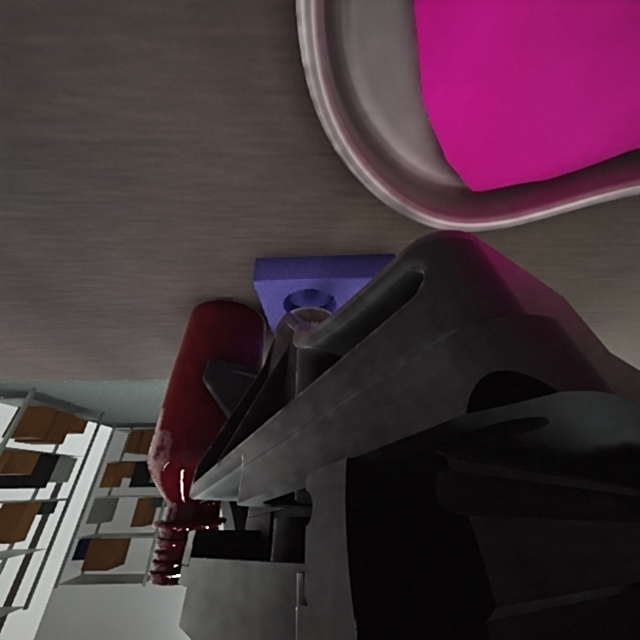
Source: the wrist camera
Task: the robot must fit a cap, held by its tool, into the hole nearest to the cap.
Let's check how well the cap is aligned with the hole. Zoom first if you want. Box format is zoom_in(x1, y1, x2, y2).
zoom_in(250, 250, 350, 350)
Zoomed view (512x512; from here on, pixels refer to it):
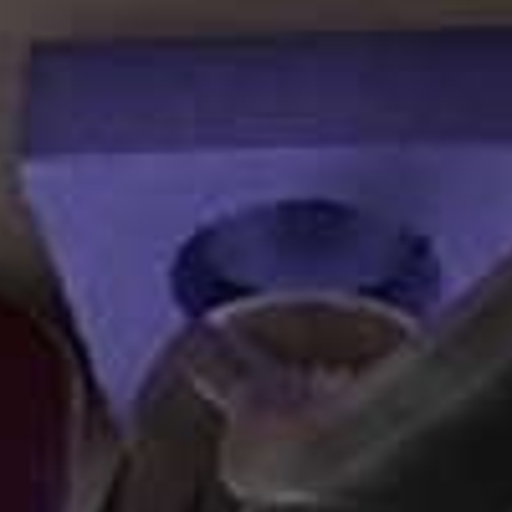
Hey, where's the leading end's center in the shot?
(306, 383)
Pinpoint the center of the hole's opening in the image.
(307, 286)
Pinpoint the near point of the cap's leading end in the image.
(306, 287)
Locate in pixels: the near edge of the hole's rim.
(307, 200)
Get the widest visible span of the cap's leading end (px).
282 px
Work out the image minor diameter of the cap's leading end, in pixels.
177 px
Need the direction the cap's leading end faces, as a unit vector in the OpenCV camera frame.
[-0.04, -0.77, 0.64]
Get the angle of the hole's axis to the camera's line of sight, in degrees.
55 degrees
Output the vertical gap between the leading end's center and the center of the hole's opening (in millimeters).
13.1 mm
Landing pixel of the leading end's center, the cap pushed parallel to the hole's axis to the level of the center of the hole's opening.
(306, 282)
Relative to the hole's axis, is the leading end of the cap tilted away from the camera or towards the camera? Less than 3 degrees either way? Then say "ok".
Away
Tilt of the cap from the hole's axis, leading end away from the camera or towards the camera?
Away
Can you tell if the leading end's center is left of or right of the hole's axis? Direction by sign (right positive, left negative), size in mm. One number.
0.0
